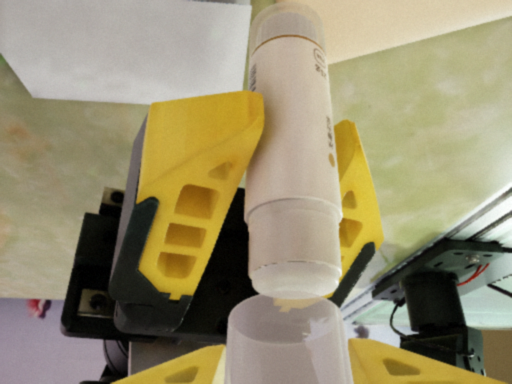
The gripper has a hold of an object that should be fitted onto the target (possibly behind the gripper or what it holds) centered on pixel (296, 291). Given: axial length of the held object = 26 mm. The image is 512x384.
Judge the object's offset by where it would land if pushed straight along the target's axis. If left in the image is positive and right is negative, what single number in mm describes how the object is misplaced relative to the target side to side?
+3 mm
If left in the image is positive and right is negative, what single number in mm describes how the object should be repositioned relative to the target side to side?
-3 mm
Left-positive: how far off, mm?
3 mm
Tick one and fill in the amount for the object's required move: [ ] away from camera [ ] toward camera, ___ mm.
Away from camera, 3 mm
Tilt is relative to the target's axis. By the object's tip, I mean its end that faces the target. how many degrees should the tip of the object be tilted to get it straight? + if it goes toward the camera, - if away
+15.4°
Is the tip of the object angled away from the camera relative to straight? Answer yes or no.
yes
